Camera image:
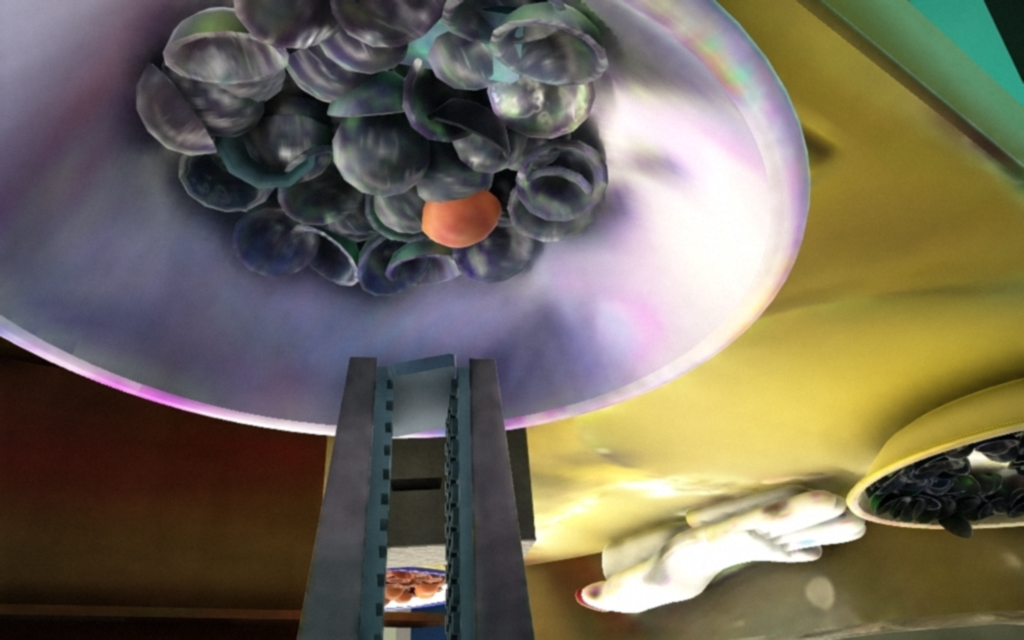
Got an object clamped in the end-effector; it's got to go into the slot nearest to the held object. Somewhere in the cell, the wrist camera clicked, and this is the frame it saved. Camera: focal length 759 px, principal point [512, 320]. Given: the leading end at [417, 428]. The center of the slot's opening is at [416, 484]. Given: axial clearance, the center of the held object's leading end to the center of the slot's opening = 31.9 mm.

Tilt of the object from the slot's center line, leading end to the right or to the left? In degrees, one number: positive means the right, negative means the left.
-1.4
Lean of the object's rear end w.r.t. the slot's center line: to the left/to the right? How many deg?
right, 1.4 degrees
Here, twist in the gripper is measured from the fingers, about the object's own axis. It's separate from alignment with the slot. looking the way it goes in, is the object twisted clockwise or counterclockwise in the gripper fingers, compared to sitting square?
counterclockwise
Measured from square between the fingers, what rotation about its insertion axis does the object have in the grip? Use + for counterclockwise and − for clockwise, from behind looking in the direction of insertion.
13.4°
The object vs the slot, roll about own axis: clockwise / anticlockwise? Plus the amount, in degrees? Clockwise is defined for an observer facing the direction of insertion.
anticlockwise, 10.8 degrees
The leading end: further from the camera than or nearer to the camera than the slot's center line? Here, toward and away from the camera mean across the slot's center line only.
further
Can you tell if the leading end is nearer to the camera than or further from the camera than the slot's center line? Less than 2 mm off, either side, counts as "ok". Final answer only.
further
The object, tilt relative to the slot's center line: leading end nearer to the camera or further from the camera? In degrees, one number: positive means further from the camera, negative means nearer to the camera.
1.0
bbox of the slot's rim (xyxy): [390, 477, 442, 491]
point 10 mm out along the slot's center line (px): [416, 472]
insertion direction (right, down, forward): [-0.12, 0.46, 0.88]
